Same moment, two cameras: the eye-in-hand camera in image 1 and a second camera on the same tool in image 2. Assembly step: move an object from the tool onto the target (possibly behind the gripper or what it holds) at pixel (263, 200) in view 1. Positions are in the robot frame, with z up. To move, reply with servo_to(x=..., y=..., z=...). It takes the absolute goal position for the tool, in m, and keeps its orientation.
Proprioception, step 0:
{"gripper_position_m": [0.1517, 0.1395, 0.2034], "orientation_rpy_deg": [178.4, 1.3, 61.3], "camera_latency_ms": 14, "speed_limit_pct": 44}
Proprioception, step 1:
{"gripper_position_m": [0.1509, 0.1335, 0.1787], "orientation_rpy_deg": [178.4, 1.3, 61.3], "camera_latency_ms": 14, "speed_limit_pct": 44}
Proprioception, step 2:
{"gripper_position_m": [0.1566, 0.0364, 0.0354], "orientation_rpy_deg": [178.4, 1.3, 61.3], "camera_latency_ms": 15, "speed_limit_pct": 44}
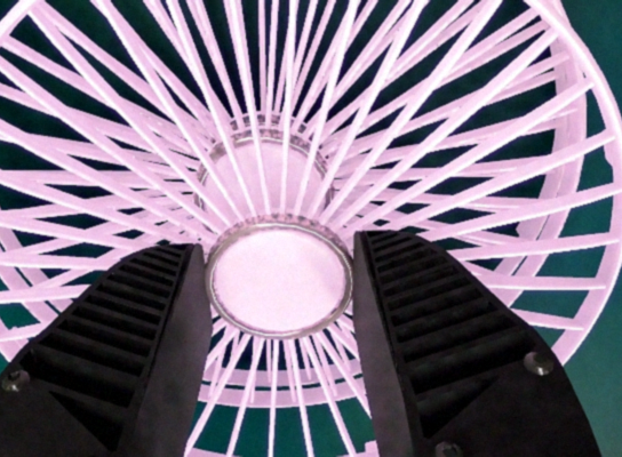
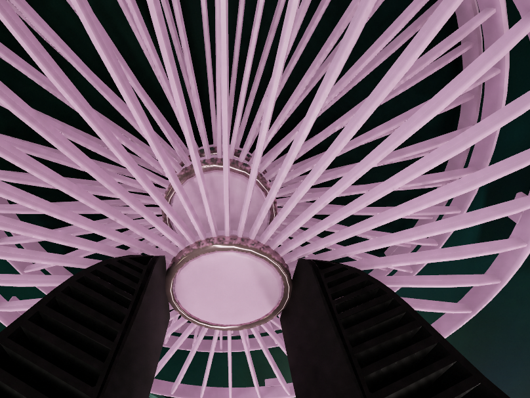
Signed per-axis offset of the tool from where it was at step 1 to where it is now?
[0.0057, -0.0971, -0.1433]
